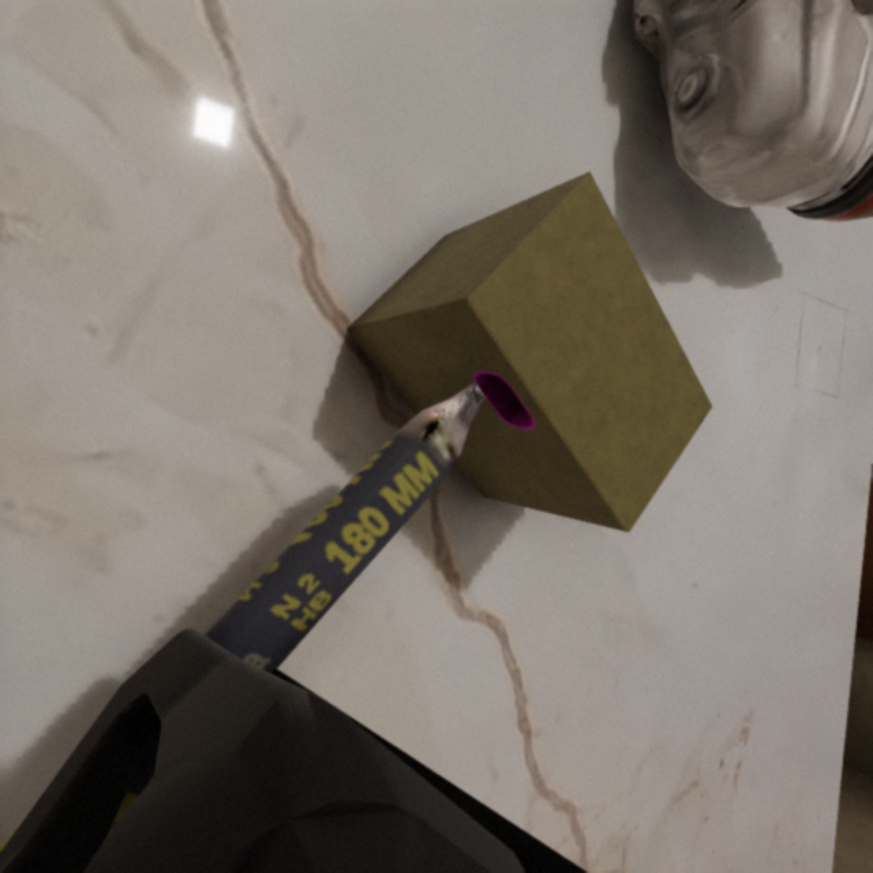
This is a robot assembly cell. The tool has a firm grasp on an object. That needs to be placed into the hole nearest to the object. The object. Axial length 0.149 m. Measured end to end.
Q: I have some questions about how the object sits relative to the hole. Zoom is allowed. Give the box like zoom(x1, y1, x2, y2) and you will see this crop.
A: zoom(230, 240, 590, 600)
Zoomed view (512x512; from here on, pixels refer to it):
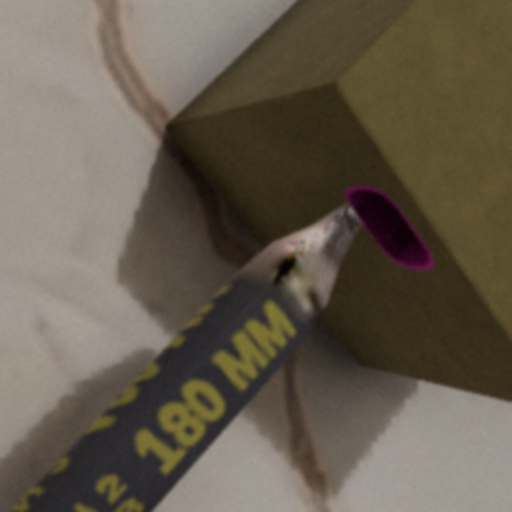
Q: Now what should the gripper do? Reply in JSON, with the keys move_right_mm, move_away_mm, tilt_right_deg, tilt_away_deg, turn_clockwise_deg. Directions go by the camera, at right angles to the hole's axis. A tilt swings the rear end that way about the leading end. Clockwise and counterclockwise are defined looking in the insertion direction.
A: {"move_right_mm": 5.5, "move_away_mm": 9.4, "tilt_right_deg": 1, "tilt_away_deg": -1, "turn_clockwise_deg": 0}
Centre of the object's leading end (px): (353, 214)
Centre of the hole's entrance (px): (389, 228)
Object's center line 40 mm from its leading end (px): (161, 424)
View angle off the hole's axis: 63°
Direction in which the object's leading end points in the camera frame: [0.64, -0.70, 0.32]
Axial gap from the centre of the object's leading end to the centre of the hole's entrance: 0.0067 m
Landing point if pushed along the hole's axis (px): (381, 183)
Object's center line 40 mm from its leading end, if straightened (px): (166, 427)
